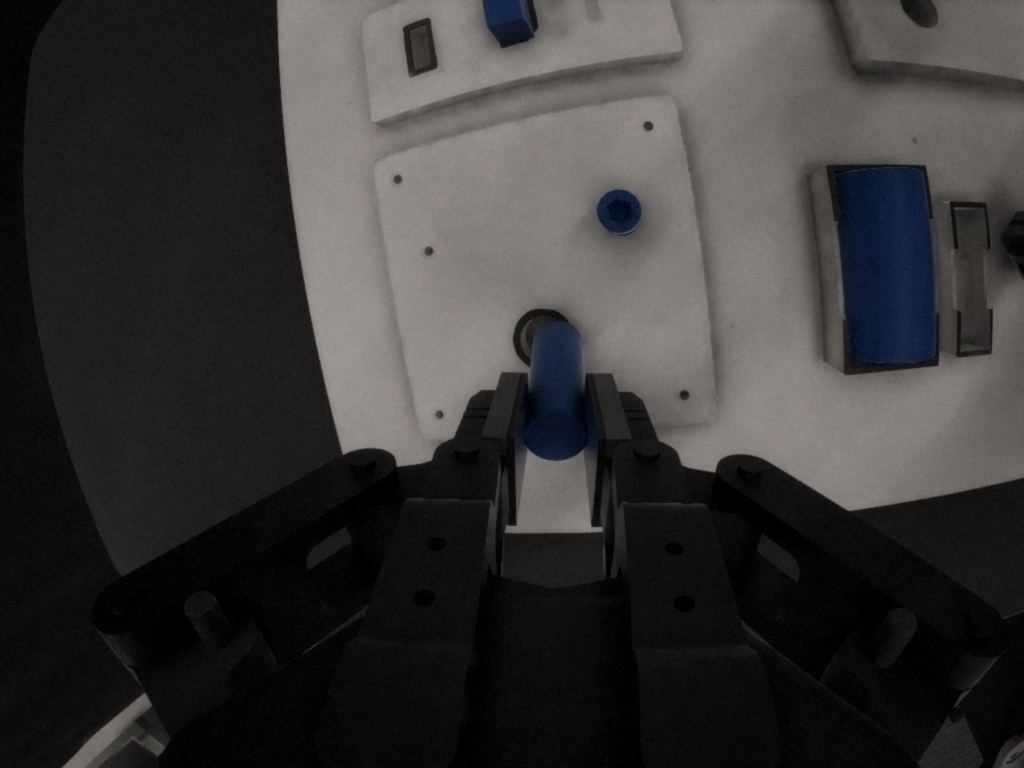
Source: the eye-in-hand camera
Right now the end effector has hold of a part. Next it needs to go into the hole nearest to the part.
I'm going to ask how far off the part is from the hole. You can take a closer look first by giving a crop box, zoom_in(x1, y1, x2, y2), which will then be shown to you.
zoom_in(440, 280, 630, 470)
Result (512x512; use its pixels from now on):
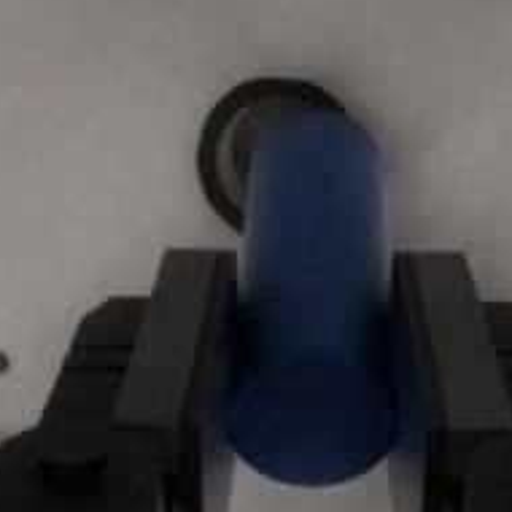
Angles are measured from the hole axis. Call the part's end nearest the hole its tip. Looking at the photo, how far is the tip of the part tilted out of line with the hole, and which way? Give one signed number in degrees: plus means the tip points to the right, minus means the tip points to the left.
-10°
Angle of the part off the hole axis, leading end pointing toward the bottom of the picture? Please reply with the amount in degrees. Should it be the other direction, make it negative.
-17
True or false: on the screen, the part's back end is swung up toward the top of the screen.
False
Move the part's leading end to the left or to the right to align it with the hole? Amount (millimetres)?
5 mm left
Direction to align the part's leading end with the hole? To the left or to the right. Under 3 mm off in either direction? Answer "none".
left
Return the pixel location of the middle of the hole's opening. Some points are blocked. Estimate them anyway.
[281, 163]
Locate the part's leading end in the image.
[316, 167]
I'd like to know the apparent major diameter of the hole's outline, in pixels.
134
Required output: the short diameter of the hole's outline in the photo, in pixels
129
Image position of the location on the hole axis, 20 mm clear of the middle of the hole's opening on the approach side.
[244, 193]
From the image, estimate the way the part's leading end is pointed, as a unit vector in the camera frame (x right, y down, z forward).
[0.09, -0.54, 0.84]
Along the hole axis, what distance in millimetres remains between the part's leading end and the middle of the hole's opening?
4 mm
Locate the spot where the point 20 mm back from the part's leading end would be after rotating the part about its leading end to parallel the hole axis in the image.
[283, 199]
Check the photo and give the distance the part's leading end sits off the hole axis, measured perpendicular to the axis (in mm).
5
